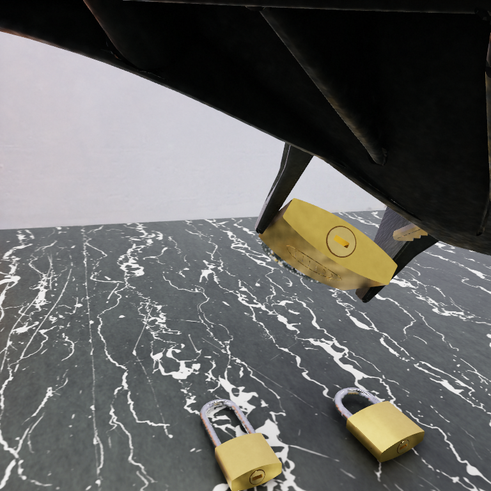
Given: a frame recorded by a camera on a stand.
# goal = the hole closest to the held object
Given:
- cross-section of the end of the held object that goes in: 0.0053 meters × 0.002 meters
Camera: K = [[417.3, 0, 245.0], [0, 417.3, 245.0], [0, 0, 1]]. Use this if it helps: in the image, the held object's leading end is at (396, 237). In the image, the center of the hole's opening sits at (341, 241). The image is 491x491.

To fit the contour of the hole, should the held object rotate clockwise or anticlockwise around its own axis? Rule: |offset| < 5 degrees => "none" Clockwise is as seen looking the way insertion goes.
Clockwise

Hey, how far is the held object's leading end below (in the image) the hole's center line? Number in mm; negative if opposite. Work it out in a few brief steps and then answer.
Leading end at (396, 237), hole at (341, 241)
Gap along the axis ≈ 32.6 mm
Pushed straight in, it lands at (346, 252)
Its miss has a component of 12.1 px toward the bottom of the picture
Scale that way ≈ 2.73 px/mm
Offset = 12.1 / 2.73 = 4.4 mm
Final answer: 4.4

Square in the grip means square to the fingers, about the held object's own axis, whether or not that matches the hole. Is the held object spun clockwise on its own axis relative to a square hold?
No

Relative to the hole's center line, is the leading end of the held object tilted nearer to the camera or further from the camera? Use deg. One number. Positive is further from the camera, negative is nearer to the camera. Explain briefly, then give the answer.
Leading end at (396, 237)
10 mm back along its center line: (415, 229)
If it were straight, that would be at (416, 230)
The difference has a component of 0.7 px nearer to the camera
At about 3.25 px/mm, that's 0.7 / 3.25 = 0.2 mm
Its rear end leans asin(0.2 / 10) = 1° that way, so its leading end points further from the camera
Final answer: 1
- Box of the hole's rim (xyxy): [333, 234, 349, 248]
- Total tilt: 3 degrees
